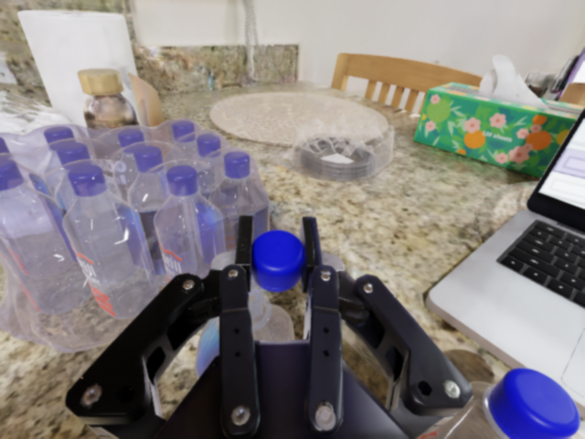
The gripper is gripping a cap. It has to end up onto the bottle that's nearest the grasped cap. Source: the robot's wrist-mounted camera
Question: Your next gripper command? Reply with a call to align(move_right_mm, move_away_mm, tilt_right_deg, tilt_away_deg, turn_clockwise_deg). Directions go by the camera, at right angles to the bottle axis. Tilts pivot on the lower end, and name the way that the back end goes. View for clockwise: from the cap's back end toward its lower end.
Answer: align(-18.9, -2.2, 1, 14, 0)

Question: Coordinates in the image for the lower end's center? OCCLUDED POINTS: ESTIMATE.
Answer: (276, 269)

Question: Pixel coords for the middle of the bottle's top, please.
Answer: (244, 288)

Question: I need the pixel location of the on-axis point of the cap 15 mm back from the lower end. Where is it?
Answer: (277, 254)

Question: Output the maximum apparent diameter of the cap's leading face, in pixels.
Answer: 51

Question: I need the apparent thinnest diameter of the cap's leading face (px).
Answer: 44

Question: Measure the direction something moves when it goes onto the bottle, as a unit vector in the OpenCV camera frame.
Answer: [-0.06, 0.82, 0.57]

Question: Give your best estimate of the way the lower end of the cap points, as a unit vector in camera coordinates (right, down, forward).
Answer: [-0.07, 0.66, 0.75]

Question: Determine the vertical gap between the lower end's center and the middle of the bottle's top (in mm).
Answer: 13

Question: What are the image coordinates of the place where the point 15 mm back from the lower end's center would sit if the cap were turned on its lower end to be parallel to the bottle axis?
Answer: (277, 249)

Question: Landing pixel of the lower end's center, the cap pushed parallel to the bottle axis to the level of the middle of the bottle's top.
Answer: (276, 284)

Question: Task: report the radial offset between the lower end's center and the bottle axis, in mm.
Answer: 19
